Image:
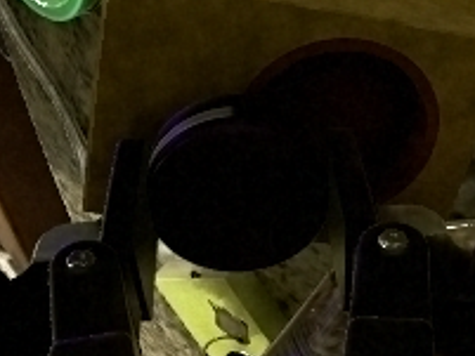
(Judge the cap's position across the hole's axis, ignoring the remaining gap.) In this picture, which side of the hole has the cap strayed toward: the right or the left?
It has strayed toward the left.

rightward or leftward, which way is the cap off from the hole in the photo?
leftward

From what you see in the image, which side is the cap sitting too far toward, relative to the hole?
The left

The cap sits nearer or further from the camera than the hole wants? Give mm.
Further, 4.5 mm.

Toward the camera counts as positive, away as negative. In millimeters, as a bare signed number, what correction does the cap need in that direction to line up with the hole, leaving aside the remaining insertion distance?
4.5
